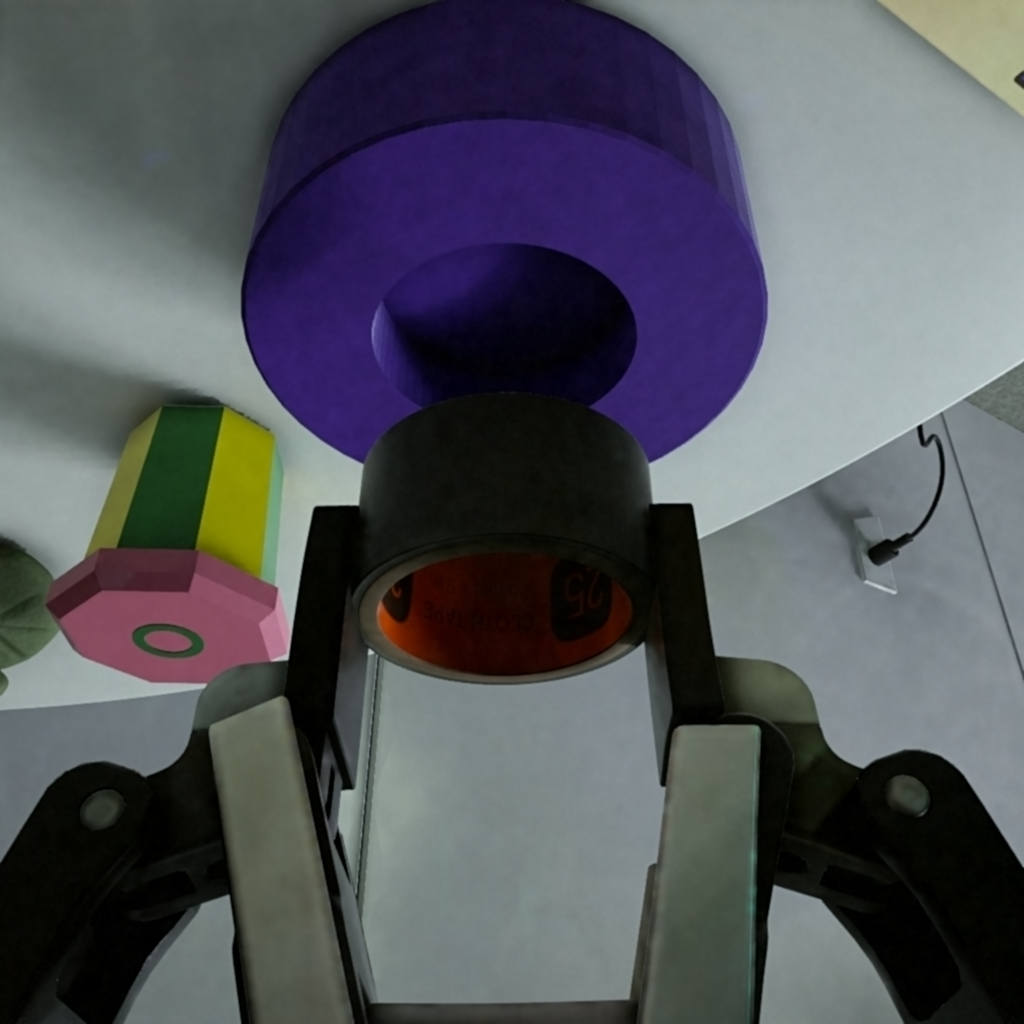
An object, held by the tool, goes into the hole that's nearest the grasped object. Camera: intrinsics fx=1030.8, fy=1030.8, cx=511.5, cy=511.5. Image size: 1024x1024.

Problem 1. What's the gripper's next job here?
It's lined up and straight, so push it straight in.
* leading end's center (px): (506, 483)
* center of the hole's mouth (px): (504, 344)
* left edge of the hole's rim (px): (372, 343)
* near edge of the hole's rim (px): (505, 240)
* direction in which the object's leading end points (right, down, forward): [-0.01, -0.82, 0.57]
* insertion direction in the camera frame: [0.00, -0.82, 0.58]
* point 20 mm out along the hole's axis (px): (503, 429)
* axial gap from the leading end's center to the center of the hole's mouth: 31.6 mm
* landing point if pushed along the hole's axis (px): (506, 344)
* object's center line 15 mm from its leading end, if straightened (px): (505, 561)
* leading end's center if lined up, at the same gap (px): (503, 484)
